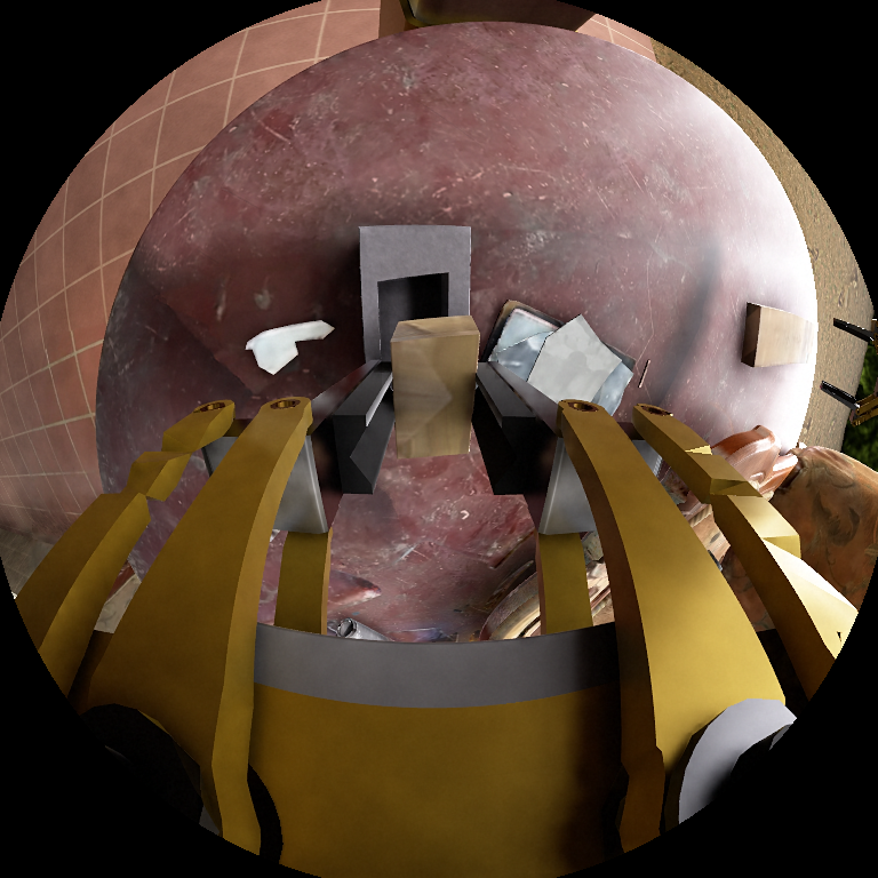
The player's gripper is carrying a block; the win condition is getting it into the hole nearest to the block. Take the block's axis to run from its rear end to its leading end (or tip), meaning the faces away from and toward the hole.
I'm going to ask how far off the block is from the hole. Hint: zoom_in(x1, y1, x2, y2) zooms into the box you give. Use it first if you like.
zoom_in(250, 140, 590, 480)
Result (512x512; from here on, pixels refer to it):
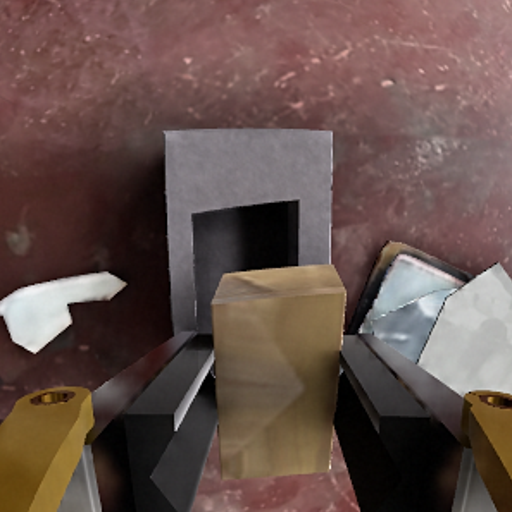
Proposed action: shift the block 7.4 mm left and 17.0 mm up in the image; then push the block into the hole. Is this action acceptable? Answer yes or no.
No. Swing the block's rear end 9 degrees right and 7 degrees up in the image, pivoting on its leading end. Then make that move, and slide it straight in.
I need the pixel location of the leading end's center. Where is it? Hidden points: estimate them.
(276, 349)
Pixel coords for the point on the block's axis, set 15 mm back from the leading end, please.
(276, 372)
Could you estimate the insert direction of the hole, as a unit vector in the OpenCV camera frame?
[-0.18, -0.47, 0.86]
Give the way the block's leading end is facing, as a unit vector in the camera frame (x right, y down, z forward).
[-0.02, -0.58, 0.81]
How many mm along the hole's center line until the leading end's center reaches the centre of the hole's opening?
Hard to tell when looking along the axis: about 2 to 17 mm. A side view would settle it.
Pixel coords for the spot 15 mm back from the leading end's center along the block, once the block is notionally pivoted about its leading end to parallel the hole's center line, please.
(285, 365)
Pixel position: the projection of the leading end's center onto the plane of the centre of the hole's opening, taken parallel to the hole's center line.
(271, 342)
